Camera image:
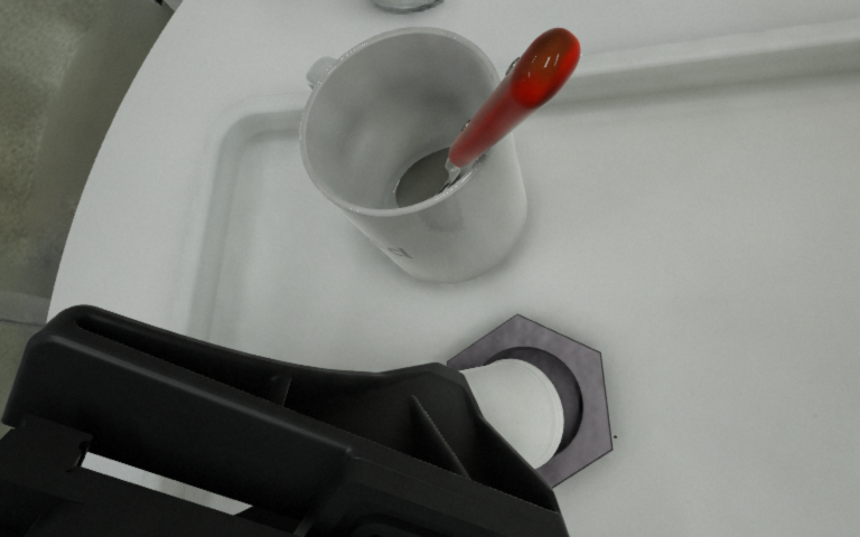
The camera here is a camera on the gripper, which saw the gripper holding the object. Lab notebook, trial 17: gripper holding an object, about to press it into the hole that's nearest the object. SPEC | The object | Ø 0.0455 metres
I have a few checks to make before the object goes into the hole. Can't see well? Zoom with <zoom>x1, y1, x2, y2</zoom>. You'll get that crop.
<zoom>400, 240, 680, 520</zoom>
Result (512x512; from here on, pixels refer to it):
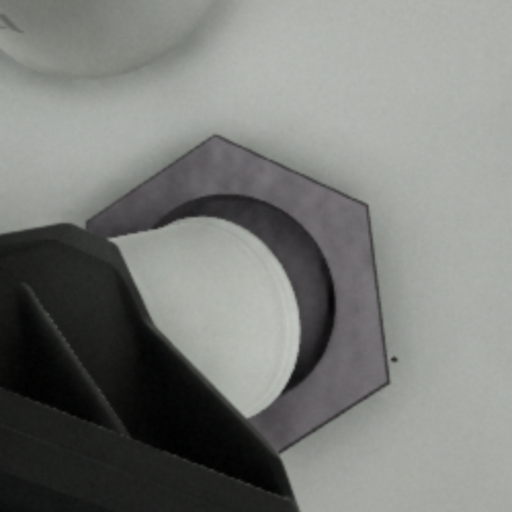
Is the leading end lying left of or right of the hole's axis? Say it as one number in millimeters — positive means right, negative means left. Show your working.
Leading end at (209, 317), hole at (227, 297)
Gap along the axis ≈ 14.9 mm
Pushed straight in, it lands at (216, 316)
Its miss has a component of 12.5 px left
Scale that way ≈ 4.12 px/mm
Offset = 12.5 / 4.12 = 3.0 mm
=> -3.0
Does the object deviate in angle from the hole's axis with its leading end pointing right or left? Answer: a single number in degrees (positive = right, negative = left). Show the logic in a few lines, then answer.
Leading end at (209, 317)
20 mm back along its center line: (160, 327)
If it were straight, that would be at (197, 317)
The difference has a component of 39.4 px left
At about 4.7 px/mm, that's 39.4 / 4.7 = 8.4 mm
Its rear end leans asin(8.4 / 20) = 25° that way, so its leading end points right
=> 25
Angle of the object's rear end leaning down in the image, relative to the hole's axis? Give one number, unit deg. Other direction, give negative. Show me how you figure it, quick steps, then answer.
Leading end at (209, 317)
20 mm back along its center line: (160, 327)
If it were straight, that would be at (197, 317)
The difference has a component of 10.3 px down in the image
At about 4.91 px/mm, that's 10.3 / 4.91 = 2.1 mm
Its rear end leans asin(2.1 / 20) = 6° that way, so its leading end points up in the image
=> 6
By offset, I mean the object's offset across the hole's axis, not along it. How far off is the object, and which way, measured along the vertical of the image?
4.6 mm toward the bottom
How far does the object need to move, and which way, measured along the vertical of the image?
4.6 mm toward the top
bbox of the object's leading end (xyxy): [128, 217, 301, 421]
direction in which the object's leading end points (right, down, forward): [0.65, 0.10, 0.75]
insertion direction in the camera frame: [0.27, 0.26, 0.93]
